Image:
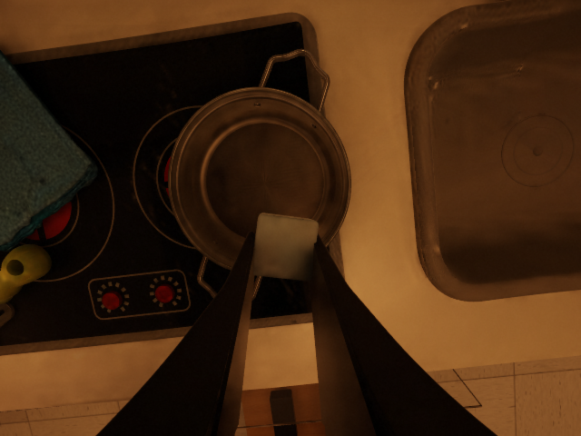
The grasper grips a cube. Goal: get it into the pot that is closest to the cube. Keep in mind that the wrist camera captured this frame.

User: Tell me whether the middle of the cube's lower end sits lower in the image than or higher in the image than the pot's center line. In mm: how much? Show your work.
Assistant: Leading end at (282, 240), pot at (258, 185)
Gap along the axis ≈ 27.6 mm
Pushed straight in, it lands at (285, 230)
Its miss has a component of 44.6 px down in the image
Scale that way ≈ 1.82 px/mm
Offset = 44.6 / 1.82 = 24.5 mm
Answer: lower, 24.5 mm
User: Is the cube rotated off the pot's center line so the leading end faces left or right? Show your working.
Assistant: Leading end at (282, 240)
20 mm back along its center line: (284, 247)
If it were straight, that would be at (280, 251)
The difference has a component of 4.7 px right
At about 2.49 px/mm, that's 4.7 / 2.49 = 1.9 mm
Its rear end leans asin(1.9 / 20) = 5° that way, so its leading end points left
Answer: left
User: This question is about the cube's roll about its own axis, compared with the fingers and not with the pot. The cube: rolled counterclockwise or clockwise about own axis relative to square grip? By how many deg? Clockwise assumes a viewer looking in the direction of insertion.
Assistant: clockwise, 5°
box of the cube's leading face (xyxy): [253, 212, 312, 269]
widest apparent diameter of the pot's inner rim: 182 px
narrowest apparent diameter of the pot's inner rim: 175 px
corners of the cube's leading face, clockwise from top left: (259, 212), (312, 218), (305, 269), (253, 263)
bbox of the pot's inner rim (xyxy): [171, 91, 346, 272]
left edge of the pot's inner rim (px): (169, 185)
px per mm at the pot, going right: 1.8
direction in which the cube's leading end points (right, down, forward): [-0.07, -0.06, 1.00]
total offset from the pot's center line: 28.4 mm
